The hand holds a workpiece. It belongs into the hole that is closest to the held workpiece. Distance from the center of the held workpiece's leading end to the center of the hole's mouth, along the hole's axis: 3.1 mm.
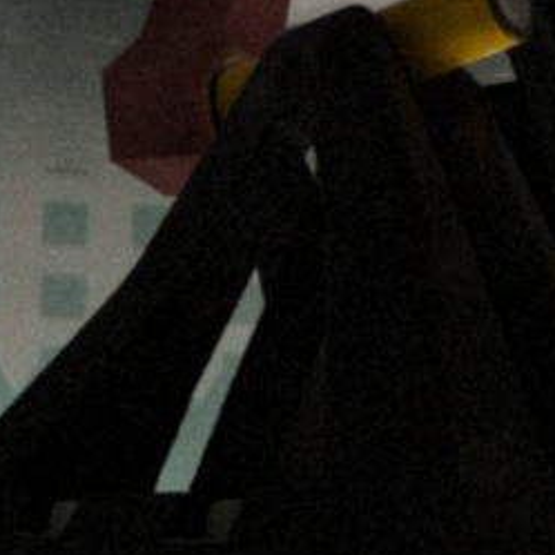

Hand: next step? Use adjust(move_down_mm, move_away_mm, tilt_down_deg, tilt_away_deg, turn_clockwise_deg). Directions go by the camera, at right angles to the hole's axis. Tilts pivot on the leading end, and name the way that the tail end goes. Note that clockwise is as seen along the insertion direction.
adjust(-0.5, 5.1, 11, 3, 0)
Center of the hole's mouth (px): x=238, y=104
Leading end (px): x=234, y=108
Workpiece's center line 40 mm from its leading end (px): x=490, y=8
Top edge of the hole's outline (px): x=233, y=57
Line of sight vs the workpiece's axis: 51°
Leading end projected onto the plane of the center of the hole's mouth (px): x=216, y=110
